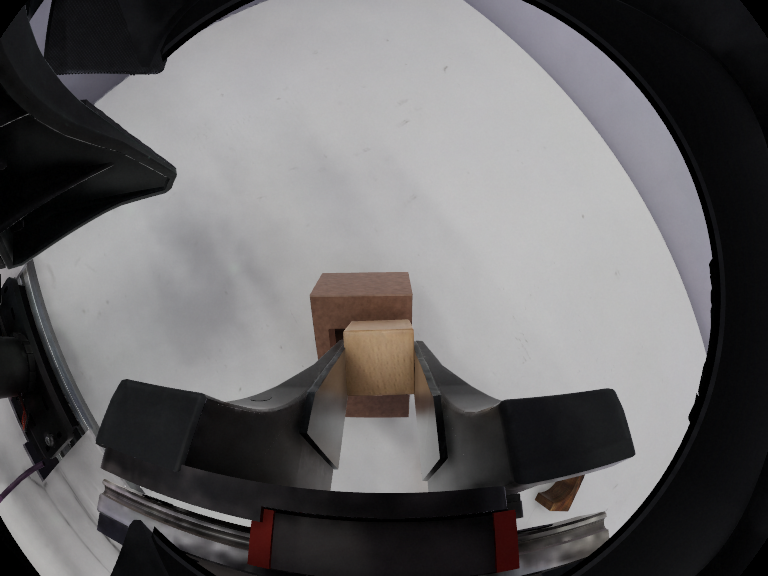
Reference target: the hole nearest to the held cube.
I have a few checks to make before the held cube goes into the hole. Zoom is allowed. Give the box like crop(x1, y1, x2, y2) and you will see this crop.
crop(290, 230, 480, 420)
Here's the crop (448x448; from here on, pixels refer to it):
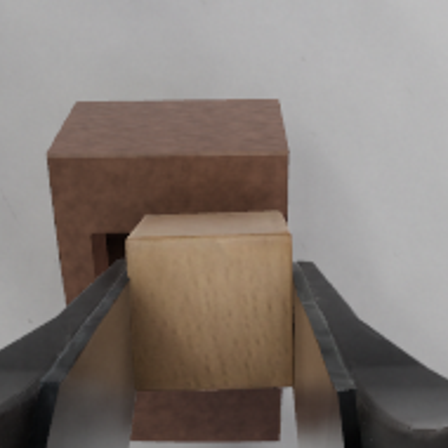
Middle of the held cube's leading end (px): (215, 279)
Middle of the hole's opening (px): (161, 289)
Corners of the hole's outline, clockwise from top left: (90, 232), (226, 232), (228, 341), (102, 340)
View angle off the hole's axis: 34 deg
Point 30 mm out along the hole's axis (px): (150, 367)
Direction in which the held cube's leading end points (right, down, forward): [0.02, -0.04, 1.00]
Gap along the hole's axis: 11.0 mm
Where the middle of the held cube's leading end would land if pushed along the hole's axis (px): (215, 253)
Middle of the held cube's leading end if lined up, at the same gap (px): (157, 315)

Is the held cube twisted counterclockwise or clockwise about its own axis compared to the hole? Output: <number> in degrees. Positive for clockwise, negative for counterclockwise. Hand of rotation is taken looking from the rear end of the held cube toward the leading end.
-1

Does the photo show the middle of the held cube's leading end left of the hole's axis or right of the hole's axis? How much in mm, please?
Right, 12.2 mm

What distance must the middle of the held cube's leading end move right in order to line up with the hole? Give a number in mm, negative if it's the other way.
-12.2

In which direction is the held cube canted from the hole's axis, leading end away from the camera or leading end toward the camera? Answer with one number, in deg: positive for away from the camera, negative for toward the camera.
+19

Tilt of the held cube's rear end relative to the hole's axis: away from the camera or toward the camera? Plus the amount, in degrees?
Toward, 19 deg

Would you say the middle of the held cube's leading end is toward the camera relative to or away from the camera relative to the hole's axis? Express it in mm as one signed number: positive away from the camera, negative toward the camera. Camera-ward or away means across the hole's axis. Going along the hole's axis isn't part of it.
-11.6

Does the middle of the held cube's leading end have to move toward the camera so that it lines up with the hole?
No
